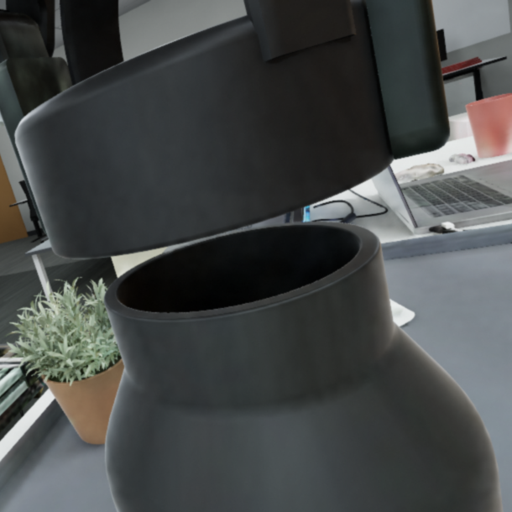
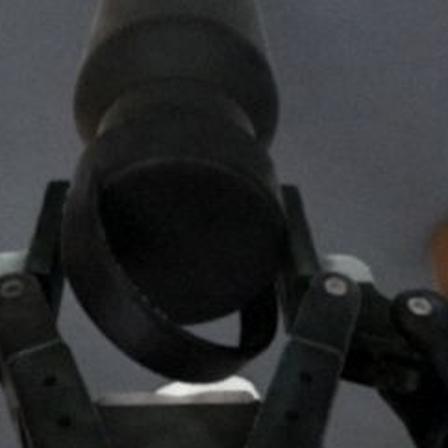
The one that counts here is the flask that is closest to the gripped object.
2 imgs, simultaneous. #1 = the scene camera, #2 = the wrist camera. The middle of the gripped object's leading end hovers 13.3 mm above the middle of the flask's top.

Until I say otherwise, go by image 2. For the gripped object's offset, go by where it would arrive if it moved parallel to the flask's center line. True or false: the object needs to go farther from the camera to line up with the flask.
True

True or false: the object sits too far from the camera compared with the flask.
False

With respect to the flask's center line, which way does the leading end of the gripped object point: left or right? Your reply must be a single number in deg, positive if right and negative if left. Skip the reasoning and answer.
-1

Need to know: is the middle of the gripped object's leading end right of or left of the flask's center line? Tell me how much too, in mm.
0.3 mm right

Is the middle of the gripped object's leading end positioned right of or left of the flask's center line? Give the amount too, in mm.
0.3 mm right

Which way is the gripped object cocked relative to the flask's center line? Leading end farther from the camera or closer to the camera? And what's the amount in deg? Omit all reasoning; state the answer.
0°

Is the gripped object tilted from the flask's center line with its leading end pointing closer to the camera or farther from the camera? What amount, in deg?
0°
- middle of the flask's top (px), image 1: (226, 262)
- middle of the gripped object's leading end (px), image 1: (204, 203)
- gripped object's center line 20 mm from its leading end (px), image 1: (175, 97)
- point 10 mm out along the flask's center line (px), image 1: (214, 215)
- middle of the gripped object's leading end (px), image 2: (176, 195)
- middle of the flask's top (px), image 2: (175, 177)
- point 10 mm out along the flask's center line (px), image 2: (175, 198)
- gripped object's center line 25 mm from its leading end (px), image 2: (176, 256)
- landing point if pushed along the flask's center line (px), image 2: (176, 168)
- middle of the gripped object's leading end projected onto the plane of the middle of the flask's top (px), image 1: (220, 268)

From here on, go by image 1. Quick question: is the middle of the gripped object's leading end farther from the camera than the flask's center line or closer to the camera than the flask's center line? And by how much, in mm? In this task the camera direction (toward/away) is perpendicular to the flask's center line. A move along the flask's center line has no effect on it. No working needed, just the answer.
3.2 mm closer

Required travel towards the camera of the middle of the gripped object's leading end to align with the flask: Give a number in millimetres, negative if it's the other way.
-3.2
